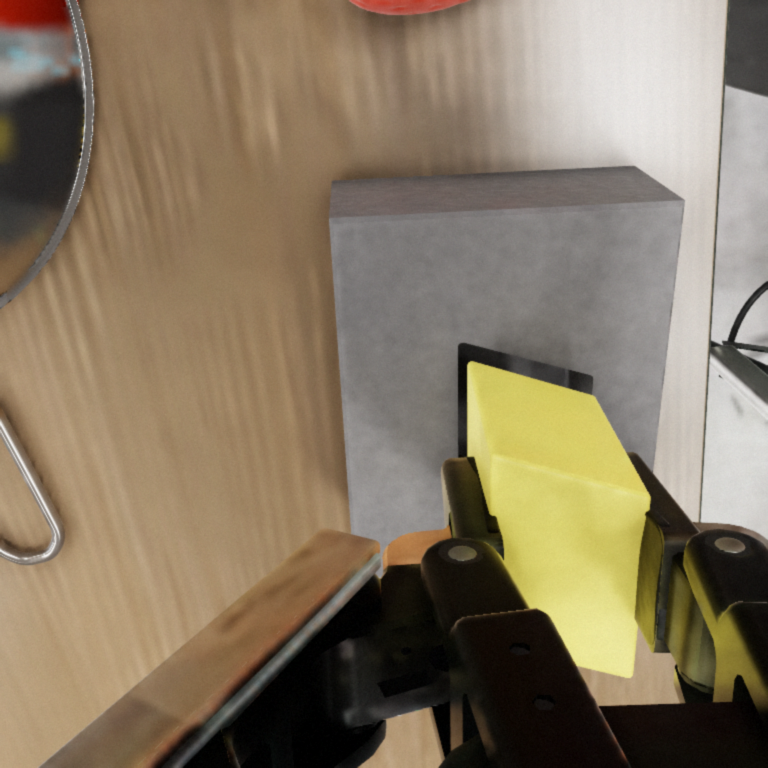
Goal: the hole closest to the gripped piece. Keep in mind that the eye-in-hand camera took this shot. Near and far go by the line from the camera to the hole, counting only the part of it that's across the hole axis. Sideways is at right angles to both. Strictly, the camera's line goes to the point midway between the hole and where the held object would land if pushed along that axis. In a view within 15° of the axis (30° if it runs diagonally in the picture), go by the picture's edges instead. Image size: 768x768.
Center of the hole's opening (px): [523, 443]
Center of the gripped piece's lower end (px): [529, 460]
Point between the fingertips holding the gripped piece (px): [539, 499]
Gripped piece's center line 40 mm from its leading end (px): [566, 573]
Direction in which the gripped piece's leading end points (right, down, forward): [0.00, -0.40, 0.91]
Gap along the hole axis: 8.1 mm
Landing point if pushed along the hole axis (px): [522, 441]
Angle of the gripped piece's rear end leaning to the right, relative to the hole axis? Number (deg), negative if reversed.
-1
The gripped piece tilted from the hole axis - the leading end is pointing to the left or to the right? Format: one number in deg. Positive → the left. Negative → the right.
-1
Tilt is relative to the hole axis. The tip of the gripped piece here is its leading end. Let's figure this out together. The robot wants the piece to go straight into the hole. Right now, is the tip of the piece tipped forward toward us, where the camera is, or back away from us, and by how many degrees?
Back away from us, 3 degrees.
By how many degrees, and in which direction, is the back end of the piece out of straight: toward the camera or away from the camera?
3°, toward the camera
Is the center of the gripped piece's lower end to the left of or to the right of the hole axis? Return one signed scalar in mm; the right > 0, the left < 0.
-0.2
